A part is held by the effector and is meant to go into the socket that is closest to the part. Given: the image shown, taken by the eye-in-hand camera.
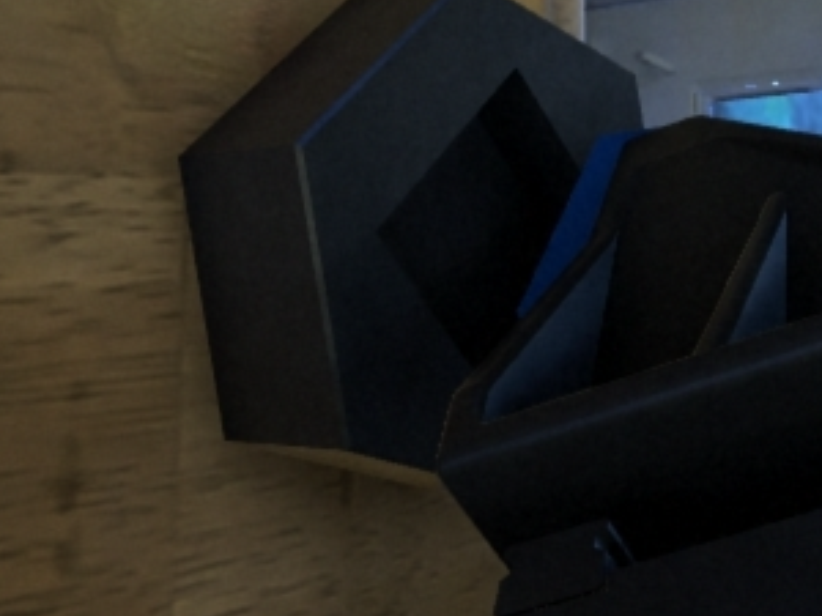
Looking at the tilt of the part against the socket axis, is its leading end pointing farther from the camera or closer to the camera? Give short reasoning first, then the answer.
Leading end at [613, 297]
10 mm back along its center line: [675, 292]
If it were straight, that would be at [669, 297]
The difference has a component of 6.5 px farther from the camera
At about 4.66 px/mm, that's 6.5 / 4.66 = 1.4 mm
Its back end leans asin(1.4 / 10) = 8° that way, so its leading end points closer to the camera
=> closer
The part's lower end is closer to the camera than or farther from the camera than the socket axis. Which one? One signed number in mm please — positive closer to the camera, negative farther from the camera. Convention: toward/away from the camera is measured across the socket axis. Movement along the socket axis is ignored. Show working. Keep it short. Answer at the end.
Leading end at [613, 297], socket at [511, 237]
Gap along the axis ≈ 20.8 mm
Pushed straight in, it lands at [506, 298]
Its miss has a component of 5.2 px closer to the camera
Scale that way ≈ 4.88 px/mm
Offset = 5.2 / 4.88 = 1.1 mm
=> 1.1
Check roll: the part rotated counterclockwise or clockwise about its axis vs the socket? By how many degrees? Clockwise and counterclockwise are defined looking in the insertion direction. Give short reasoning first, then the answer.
Across its leading end, its midline runs from [573, 392] to [648, 213]
Matched to the socket, that would run from [568, 384] to [652, 220]
So it's rolled about 5° counterclockwise
=> counterclockwise, 5°
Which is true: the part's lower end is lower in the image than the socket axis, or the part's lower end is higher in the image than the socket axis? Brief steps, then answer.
Leading end at [613, 297], socket at [511, 237]
Gap along the axis ≈ 20.8 mm
Pushed straight in, it lands at [506, 298]
Its miss has a component of 60.4 px down in the image
Scale that way ≈ 6.85 px/mm
Offset = 60.4 / 6.85 = 8.8 mm
=> lower
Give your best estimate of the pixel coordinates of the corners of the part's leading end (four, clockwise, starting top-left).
[598, 134], [694, 285], [628, 465], [513, 312]
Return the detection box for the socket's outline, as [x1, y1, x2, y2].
[373, 66, 625, 416]
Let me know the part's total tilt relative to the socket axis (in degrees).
9°
